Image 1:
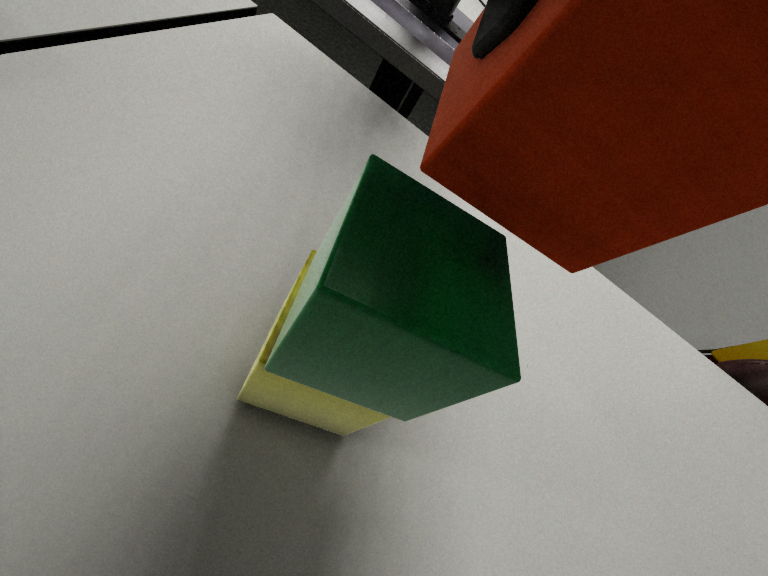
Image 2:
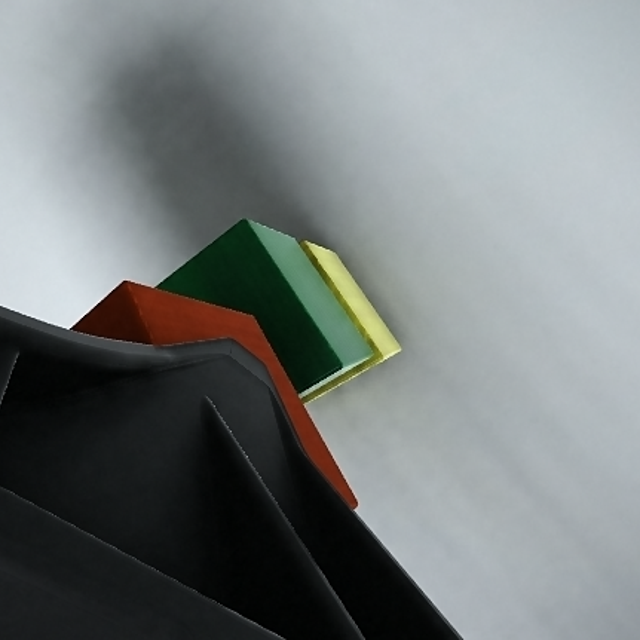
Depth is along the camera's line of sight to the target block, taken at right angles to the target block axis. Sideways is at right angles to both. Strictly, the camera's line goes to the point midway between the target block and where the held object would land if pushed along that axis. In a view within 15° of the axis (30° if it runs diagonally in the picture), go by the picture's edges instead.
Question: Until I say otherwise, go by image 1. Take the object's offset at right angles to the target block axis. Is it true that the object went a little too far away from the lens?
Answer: Yes

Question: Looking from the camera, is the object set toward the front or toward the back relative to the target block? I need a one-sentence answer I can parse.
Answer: It is set toward the back.

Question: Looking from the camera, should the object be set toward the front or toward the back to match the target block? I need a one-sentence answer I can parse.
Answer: It should be set toward the front.

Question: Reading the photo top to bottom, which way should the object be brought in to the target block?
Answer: Toward the bottom

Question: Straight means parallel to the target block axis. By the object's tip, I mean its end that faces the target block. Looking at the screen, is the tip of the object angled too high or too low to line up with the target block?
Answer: Too high

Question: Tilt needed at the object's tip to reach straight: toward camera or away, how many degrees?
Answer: Toward, 9°
